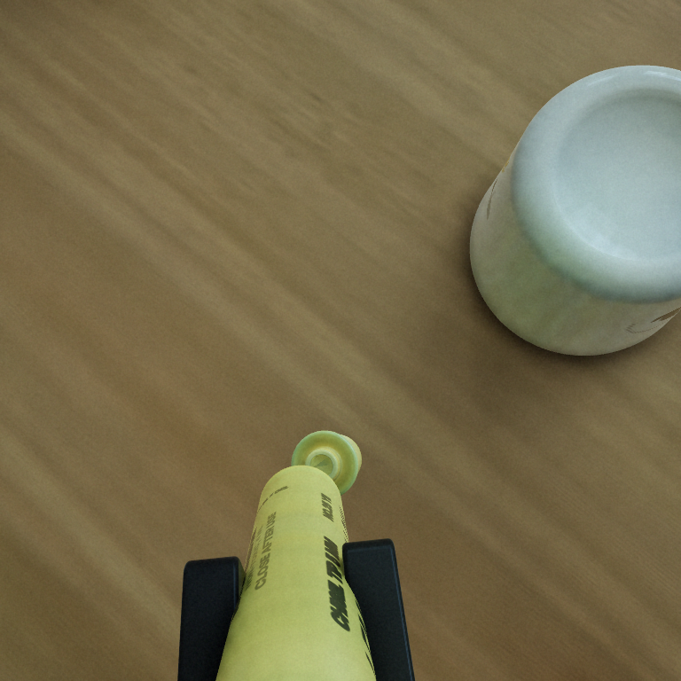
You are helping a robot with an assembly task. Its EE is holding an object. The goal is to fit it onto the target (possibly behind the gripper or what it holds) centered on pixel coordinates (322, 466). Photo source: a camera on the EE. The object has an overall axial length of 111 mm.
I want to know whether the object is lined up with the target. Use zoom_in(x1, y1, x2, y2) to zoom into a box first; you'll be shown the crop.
zoom_in(220, 410, 360, 550)
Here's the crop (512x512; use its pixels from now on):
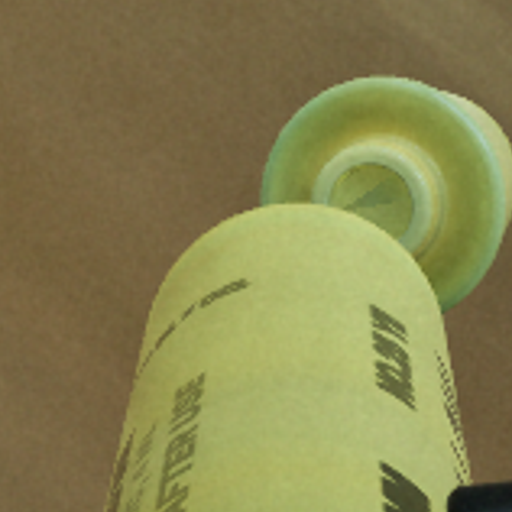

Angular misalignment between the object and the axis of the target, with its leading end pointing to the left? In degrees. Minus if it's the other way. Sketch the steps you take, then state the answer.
Leading end at (295, 346)
20 mm back along its center line: (293, 441)
If it were straight, that would be at (220, 396)
The difference has a component of 71.3 px to the right
At about 18.47 px/mm, that's 71.3 / 18.47 = 3.9 mm
Its rear end leans asin(3.9 / 20) = 11° that way, so its leading end points to the left
So: +11

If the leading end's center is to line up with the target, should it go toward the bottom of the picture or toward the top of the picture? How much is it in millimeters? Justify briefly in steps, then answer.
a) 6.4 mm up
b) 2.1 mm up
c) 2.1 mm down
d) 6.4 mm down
Leading end at (295, 346), target at (373, 206)
Gap along the axis ≈ 28.4 mm
Pushed straight on, it lands at (373, 295)
Its miss has a component of 88.7 px toward the bottom of the picture
Scale that way ≈ 13.93 px/mm
Offset = 88.7 / 13.93 = 6.4 mm
So: a

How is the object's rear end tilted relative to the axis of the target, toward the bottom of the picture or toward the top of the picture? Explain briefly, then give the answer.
Leading end at (295, 346)
20 mm back along its center line: (293, 441)
If it were straight, that would be at (220, 396)
The difference has a component of 44.8 px toward the bottom of the picture
At about 19.32 px/mm, that's 44.8 / 19.32 = 2.3 mm
Its rear end leans asin(2.3 / 20) = 7° that way, so its leading end points toward the top of the picture
So: down

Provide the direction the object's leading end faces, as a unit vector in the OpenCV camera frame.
[-0.05, 0.00, 1.00]

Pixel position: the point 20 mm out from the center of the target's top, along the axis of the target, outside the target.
(321, 229)

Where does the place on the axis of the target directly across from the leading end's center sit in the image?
(295, 241)
